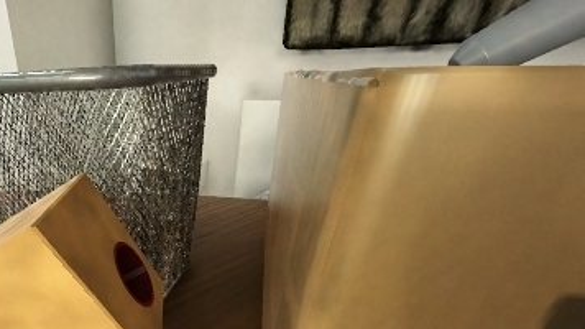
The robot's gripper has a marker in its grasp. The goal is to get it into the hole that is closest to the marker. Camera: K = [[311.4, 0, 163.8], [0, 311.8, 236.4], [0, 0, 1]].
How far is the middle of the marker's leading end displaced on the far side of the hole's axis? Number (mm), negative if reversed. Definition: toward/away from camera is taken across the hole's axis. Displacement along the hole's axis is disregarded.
0.9
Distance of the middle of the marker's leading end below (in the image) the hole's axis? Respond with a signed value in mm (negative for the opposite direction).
-7.3
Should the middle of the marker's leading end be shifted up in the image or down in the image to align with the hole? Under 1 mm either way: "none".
Down
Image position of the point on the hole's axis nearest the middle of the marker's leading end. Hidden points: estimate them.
(475, 101)
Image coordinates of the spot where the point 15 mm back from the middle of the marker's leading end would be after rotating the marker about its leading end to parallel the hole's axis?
(541, 24)
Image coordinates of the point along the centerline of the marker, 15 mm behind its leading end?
(554, 18)
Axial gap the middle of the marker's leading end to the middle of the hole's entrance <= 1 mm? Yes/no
No
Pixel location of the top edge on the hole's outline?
(120, 245)
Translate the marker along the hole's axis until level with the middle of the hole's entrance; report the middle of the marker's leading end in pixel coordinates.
(123, 248)
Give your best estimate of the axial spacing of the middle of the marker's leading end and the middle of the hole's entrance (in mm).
79.9 mm
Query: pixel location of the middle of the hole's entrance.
(135, 273)
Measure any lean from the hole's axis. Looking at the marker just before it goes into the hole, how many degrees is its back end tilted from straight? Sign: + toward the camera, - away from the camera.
+10°
